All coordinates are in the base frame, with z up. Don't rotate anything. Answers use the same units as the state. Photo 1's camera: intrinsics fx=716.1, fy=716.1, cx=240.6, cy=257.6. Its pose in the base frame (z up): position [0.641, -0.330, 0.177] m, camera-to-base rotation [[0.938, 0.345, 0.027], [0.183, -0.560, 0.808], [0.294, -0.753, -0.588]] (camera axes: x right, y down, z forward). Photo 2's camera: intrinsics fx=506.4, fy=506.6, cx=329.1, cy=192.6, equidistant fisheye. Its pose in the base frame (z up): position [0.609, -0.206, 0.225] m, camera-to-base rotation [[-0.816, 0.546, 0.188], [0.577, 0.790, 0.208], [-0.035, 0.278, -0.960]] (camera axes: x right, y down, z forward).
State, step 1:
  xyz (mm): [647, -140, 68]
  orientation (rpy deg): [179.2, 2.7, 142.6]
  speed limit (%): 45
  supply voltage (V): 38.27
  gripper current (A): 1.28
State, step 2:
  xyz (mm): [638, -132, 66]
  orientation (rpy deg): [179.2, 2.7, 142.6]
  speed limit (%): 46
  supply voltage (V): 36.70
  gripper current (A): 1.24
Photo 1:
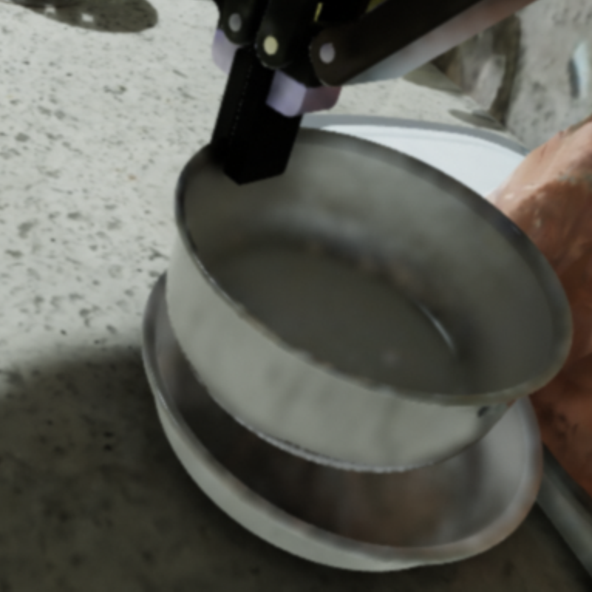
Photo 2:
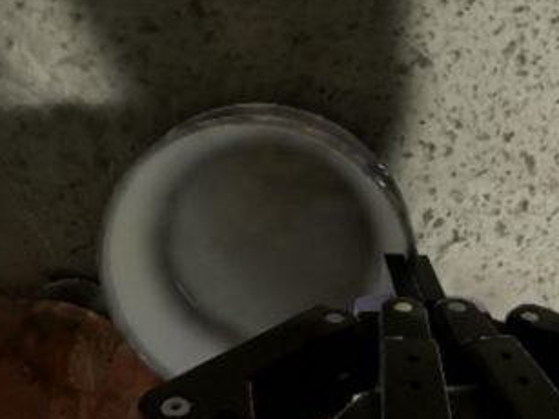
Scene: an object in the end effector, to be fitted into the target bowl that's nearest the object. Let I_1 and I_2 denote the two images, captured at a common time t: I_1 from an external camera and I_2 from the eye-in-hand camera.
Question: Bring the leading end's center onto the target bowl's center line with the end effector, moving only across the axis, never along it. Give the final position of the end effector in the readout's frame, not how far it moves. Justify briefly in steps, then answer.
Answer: Now at [638, -132, 66]
Move by [11, 6, 0]
x: 638 + 11 = 649
y: -132 + 6 = -126
z: 66 + 0 = 66
Final answer: [649, -126, 66]
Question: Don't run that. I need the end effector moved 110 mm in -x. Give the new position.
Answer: [528, -132, 66]
